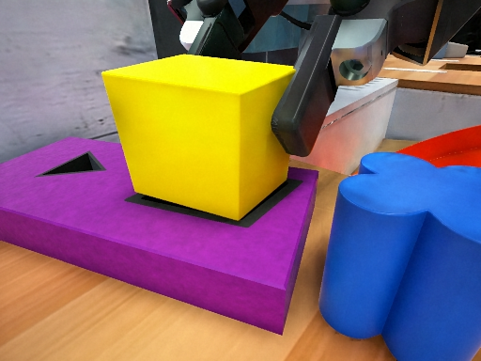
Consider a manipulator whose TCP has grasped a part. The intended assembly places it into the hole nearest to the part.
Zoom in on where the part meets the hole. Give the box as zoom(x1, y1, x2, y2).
zoom(50, 10, 320, 280)
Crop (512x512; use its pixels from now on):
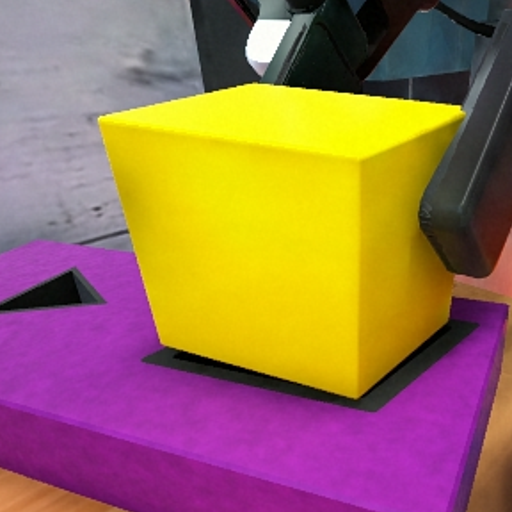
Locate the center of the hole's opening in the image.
(317, 341)
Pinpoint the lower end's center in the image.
(309, 332)
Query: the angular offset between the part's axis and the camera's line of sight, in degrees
52°
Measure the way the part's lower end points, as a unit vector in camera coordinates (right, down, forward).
[-0.02, 0.80, 0.60]
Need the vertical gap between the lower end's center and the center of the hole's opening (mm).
4 mm
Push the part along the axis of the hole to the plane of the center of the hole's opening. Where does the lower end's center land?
(311, 351)
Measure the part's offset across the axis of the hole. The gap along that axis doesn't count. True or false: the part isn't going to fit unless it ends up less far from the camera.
False
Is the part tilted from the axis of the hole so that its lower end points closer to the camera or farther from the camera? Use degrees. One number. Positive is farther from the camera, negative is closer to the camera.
7
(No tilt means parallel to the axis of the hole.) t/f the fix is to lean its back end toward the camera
false
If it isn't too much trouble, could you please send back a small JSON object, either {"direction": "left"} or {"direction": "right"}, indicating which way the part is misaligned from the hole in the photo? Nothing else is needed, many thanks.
{"direction": "left"}
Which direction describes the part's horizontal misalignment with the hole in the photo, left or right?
Left
